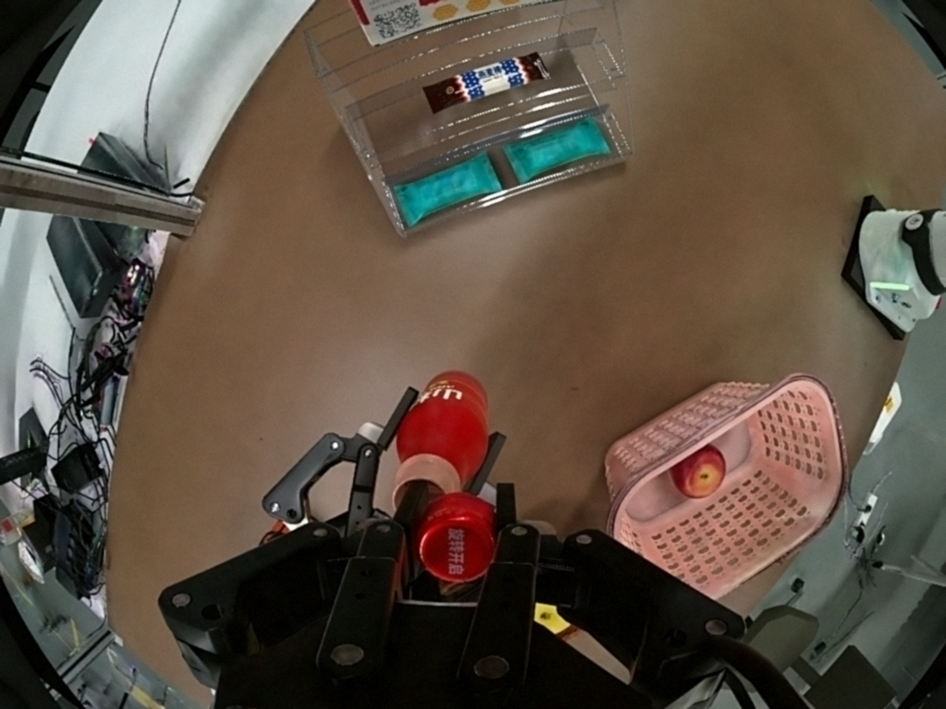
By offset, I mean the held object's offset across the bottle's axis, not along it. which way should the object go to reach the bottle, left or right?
left

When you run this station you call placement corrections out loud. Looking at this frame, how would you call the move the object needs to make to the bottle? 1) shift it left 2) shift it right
1

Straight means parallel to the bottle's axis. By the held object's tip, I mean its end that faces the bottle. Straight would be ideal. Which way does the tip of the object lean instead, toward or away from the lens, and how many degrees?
Away from the lens, 3°
